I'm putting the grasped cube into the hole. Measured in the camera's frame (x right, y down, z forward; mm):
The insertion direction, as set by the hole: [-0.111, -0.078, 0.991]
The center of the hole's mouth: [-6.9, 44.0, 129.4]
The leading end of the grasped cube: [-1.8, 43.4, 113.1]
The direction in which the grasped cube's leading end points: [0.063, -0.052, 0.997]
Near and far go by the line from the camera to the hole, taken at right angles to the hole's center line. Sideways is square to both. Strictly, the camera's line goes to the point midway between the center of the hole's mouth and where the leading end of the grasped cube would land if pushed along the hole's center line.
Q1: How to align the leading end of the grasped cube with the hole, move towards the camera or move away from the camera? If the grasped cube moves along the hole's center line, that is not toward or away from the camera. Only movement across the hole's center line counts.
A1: Away
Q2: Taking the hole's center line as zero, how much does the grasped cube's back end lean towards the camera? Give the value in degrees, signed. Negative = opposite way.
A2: 3
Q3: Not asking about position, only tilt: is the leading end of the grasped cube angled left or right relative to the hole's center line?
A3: Right
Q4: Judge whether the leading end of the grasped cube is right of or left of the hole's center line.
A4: Right
